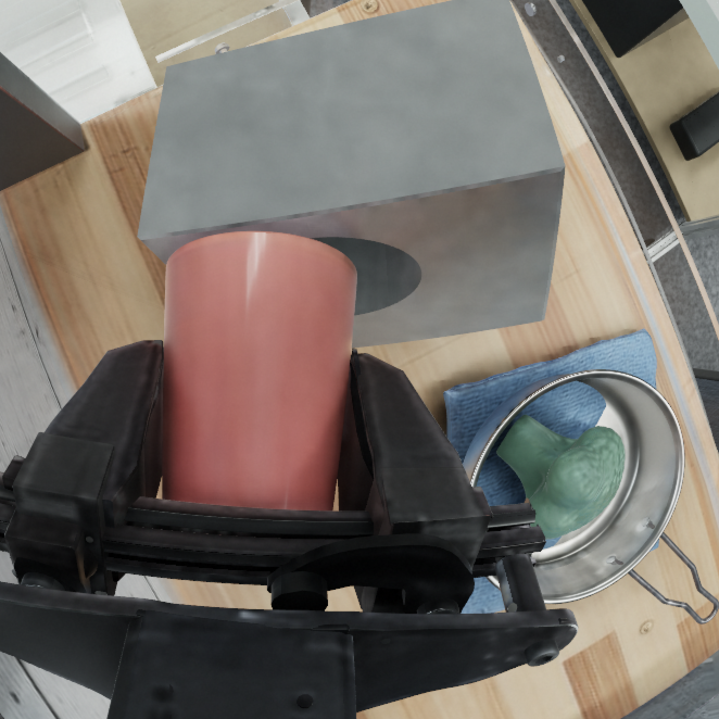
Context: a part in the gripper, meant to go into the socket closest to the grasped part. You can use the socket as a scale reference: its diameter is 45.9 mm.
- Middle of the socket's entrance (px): (326, 283)
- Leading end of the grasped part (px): (261, 276)
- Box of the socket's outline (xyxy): [231, 237, 421, 318]
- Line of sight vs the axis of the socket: 65°
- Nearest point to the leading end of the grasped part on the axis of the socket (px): (326, 296)
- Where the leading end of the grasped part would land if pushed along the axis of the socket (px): (262, 263)

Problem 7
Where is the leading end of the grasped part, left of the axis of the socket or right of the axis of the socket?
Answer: Left

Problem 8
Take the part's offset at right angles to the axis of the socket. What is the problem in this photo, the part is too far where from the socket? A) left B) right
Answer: A

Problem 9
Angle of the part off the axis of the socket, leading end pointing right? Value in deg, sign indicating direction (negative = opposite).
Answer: 0

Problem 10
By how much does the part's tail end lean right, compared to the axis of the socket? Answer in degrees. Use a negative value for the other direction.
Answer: 0

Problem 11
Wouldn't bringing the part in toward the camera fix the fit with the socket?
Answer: No

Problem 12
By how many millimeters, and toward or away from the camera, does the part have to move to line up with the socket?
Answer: 11 mm away from the camera.
